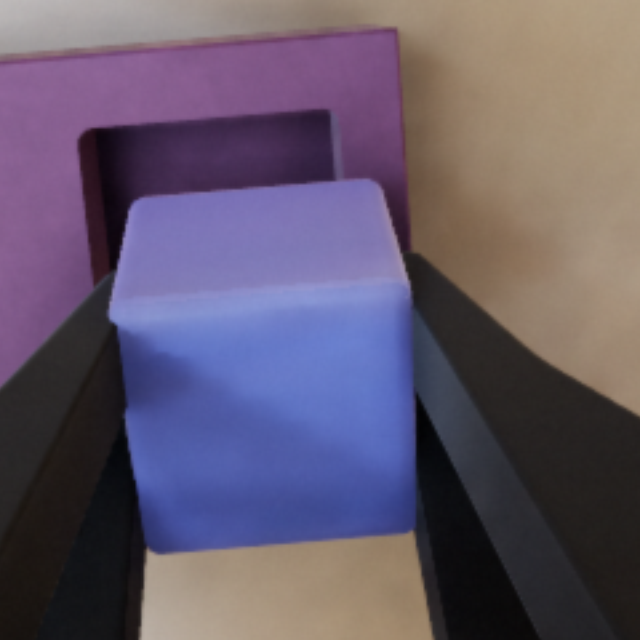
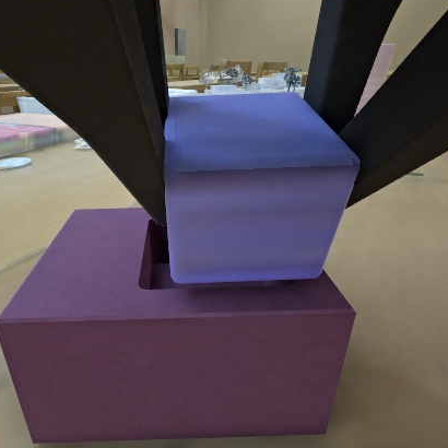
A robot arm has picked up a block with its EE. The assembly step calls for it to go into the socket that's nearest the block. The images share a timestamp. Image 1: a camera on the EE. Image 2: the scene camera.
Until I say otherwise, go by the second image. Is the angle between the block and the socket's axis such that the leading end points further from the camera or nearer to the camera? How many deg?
further, 15°

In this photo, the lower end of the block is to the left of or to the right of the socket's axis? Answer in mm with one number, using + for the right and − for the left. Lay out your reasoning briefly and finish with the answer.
Leading end at (234, 231), socket at (208, 245)
Gap along the axis ≈ 6.1 mm
Pushed straight in, it lands at (232, 254)
Its miss has a component of 24.2 px to the right
Scale that way ≈ 4.21 px/mm
Offset = 24.2 / 4.21 = 5.7 mm
=> 5.7

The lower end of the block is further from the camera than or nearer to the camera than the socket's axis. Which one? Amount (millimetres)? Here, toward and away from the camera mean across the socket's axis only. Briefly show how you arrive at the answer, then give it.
The second image: leading end at (234, 231), socket at (208, 245)
The first image: leading end at (265, 299), socket at (219, 253)
Let g be the gap along the axis, d the offset away from the second image's camera, and s the offset to the right in the second image
s ≈ 5.8 mm
In the second image it looks 3.3 mm out along the axis: 0.87 g + 0.5 d - 0.02 s = 3.3
In the first image it looks 4.8 mm out along the axis: 0.22 g - 0.98 d - 0.05 s = 4.8
Solving: g = 6.1 mm, d = -3.8 mm
=> nearer, 3.8 mm

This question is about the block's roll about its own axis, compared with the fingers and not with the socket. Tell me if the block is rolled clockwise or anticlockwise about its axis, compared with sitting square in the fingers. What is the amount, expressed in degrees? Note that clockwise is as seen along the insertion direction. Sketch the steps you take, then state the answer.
Across its leading end, its midline runs from (171, 233) to (296, 229)
Square in the fingers, that would run from (171, 232) to (297, 230)
So it's rolled about 1° anticlockwise
=> anticlockwise, 1°

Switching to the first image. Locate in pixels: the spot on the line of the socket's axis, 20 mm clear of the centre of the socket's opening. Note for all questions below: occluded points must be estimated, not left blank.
(215, 294)

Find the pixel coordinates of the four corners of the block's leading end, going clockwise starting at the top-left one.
(129, 193), (379, 173), (388, 395), (160, 413)

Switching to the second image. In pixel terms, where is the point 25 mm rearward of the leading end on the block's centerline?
(244, 126)

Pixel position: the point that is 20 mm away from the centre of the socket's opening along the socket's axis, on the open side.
(210, 166)

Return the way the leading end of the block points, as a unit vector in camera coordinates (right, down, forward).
[0.03, 0.78, 0.62]

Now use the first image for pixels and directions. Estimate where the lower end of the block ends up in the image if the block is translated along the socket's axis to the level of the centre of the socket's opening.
(264, 286)

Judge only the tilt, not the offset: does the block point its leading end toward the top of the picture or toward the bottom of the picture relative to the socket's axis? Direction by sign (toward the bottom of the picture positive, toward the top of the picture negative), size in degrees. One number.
-15

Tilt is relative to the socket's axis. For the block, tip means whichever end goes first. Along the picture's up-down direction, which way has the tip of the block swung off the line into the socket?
Upward

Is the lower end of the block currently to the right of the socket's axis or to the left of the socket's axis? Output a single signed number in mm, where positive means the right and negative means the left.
5.5
